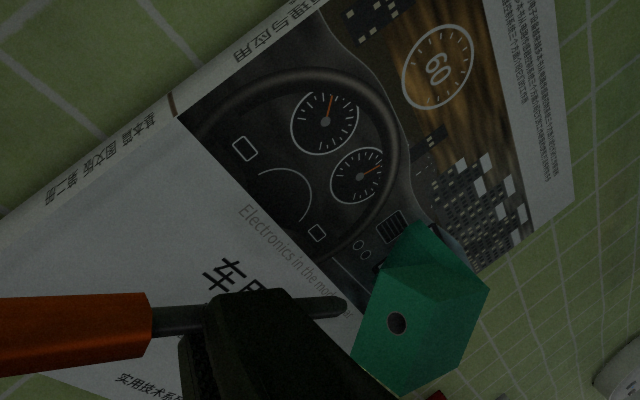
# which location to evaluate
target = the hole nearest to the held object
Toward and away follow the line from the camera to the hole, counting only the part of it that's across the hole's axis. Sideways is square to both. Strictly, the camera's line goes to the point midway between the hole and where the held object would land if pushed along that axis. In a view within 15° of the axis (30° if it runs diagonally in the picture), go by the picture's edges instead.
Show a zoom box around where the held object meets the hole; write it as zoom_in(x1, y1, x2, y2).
zoom_in(280, 250, 420, 390)
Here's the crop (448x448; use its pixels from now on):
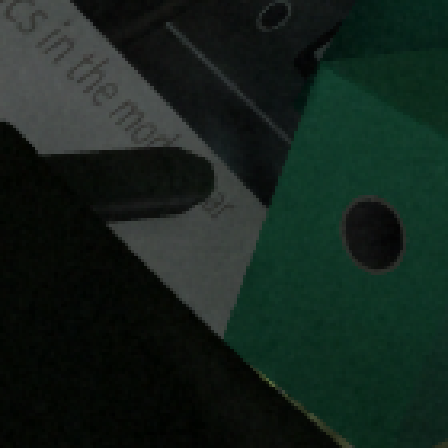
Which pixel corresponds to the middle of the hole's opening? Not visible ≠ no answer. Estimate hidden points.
x=373, y=234
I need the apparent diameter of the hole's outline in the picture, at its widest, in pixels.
71
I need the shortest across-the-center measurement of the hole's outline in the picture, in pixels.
57
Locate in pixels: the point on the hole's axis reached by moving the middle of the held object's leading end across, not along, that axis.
x=201, y=283
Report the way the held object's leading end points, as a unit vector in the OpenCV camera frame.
[0.70, 0.11, 0.71]
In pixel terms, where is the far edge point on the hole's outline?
x=345, y=240
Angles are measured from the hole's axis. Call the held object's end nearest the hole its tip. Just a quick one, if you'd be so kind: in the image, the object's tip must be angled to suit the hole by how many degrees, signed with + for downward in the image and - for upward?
-4°
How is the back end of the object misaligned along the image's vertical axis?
Tilted up
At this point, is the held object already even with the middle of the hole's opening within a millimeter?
no
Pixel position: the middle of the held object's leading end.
x=199, y=178
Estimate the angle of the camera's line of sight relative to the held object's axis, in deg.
42
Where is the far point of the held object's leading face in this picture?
x=180, y=183
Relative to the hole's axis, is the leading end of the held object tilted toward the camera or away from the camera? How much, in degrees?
2 deg toward
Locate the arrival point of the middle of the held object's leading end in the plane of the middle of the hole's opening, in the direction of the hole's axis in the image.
x=370, y=144
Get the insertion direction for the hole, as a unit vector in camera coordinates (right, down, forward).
[0.66, 0.05, 0.75]
